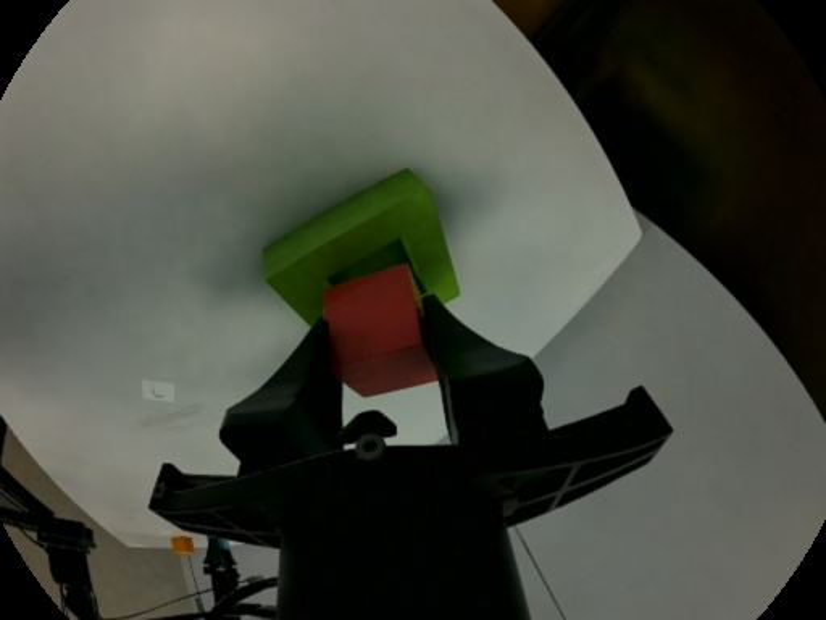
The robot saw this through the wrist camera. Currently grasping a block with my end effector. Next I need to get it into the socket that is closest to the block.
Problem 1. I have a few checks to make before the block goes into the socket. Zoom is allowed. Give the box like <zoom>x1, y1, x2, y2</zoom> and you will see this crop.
<zoom>220, 200, 430, 410</zoom>
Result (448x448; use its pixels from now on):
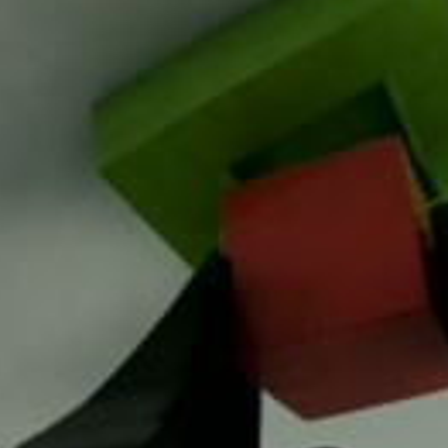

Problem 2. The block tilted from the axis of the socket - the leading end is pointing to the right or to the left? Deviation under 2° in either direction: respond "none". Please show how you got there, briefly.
Leading end at (338, 213)
30 mm back along its center line: (351, 330)
If it were straight, that would be at (387, 313)
The difference has a component of 40.1 px to the left
At about 4.88 px/mm, that's 40.1 / 4.88 = 8.2 mm
Its back end leans asin(8.2 / 30) = 16° that way, so its leading end points to the right
=> Right

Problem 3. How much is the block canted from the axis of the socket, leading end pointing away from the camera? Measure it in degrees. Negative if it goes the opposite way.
-3

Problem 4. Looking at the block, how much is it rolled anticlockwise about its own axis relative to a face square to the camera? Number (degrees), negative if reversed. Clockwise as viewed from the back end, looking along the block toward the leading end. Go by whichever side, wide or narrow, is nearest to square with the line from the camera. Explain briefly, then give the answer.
Across its leading end, its midline runs from (260, 237) to (421, 189)
Square to the camera, that would run from (252, 223) to (424, 204)
So it's rolled about 17° anticlockwise
=> +17

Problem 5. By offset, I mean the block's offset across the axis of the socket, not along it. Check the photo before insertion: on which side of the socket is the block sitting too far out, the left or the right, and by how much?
The left, 2.9 mm

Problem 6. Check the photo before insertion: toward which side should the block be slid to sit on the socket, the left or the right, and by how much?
The right, 2.9 mm
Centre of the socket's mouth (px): (338, 186)
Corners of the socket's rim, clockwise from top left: (212, 174), (392, 73), (442, 195), (295, 277)
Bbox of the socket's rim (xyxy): [212, 73, 442, 277]
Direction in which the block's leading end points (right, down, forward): [-0.15, -0.81, 0.57]
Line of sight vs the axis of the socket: 46°
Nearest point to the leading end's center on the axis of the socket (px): (352, 212)
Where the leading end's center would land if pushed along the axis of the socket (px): (325, 186)
